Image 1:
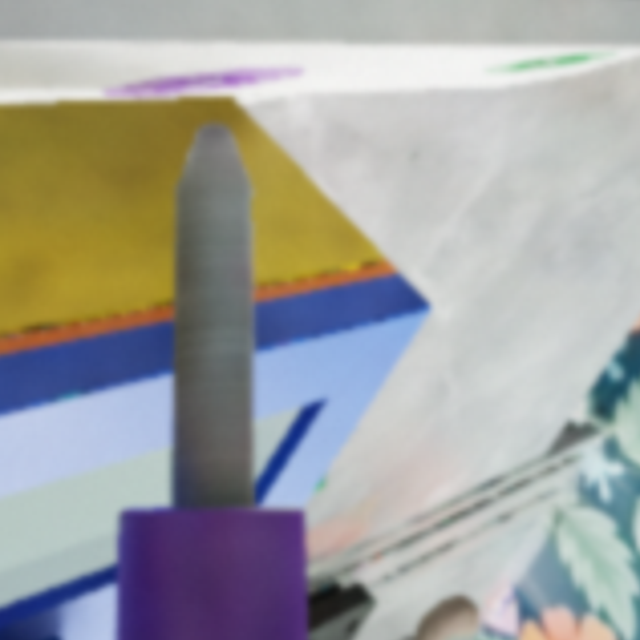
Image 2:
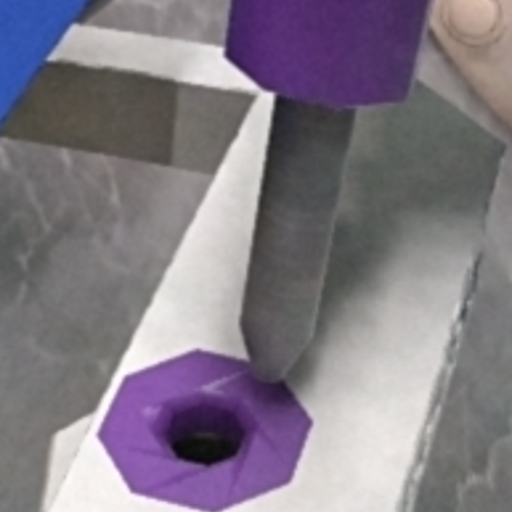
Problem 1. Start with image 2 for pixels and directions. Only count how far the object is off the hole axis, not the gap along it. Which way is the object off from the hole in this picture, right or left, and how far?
Right, 5 mm

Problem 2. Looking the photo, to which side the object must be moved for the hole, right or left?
Left

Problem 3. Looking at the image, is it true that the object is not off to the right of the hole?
No

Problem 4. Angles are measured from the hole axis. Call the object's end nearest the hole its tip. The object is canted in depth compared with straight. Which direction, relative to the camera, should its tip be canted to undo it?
Away from the camera

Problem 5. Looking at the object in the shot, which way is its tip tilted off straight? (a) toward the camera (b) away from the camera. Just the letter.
a

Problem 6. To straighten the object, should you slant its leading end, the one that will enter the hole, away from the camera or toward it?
away

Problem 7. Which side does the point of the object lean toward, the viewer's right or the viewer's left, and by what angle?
The viewer's left, 6°

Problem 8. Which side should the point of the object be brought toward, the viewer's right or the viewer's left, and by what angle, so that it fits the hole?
The viewer's right, 6°

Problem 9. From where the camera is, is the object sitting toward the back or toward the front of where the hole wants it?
back

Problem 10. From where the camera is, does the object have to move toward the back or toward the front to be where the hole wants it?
front
